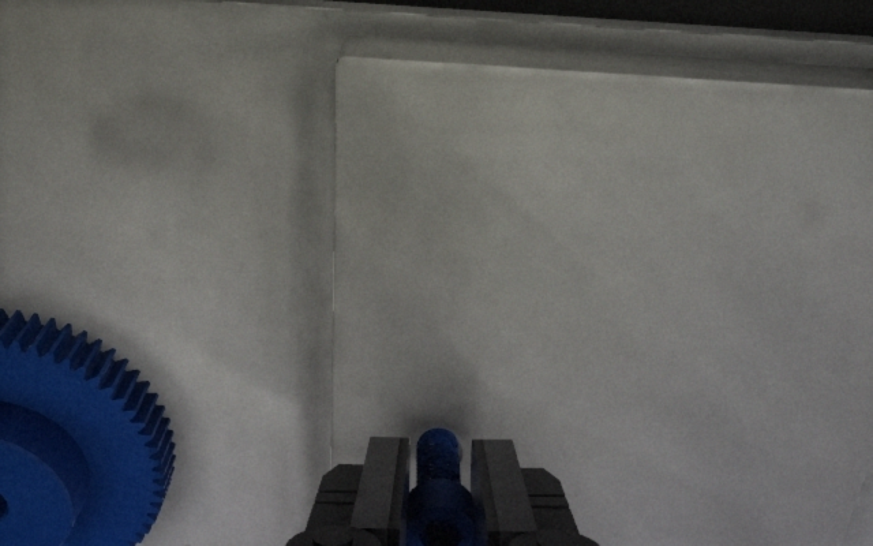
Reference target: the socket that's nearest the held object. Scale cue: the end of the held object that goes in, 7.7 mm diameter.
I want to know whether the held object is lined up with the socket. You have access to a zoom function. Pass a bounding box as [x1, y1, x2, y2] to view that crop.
[350, 336, 560, 546]
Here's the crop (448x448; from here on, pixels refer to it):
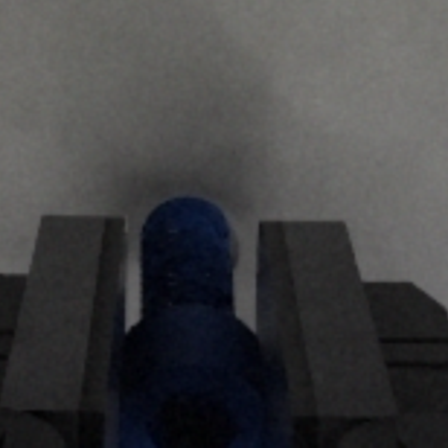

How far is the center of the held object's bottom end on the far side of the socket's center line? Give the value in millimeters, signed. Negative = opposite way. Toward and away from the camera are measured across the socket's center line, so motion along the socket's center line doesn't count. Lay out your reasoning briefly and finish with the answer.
Leading end at (185, 232), socket at (187, 252)
Gap along the axis ≈ 1.1 mm
Pushed straight in, it lands at (185, 224)
Its miss has a component of 28.2 px towards the camera
Scale that way ≈ 8.92 px/mm
Offset = 28.2 / 8.92 = 3.2 mm
Answer: -3.2

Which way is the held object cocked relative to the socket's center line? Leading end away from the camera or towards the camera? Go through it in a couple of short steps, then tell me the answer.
If it were straight, the held object would be seen about 39° from end-on
It's seen about 34° from end-on
Its rear end leans 39 - 34 = 5° towards the camera, so its leading end points away from the camera
Answer: away

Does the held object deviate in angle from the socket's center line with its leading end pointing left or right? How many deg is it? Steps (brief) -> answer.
Leading end at (185, 232)
20 mm back along its center line: (190, 375)
If it were straight, that would be at (187, 393)
The difference has a component of 3.4 px right
At about 12.7 px/mm, that's 3.4 / 12.7 = 0.3 mm
Its rear end leans asin(0.3 / 20) = 1° that way, so its leading end points left
Answer: 1° left

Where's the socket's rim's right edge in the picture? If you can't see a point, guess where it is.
(238, 252)

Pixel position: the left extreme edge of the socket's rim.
(136, 253)

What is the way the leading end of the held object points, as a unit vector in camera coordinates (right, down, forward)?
[-0.02, -0.39, 0.92]

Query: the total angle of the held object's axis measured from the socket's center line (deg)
5
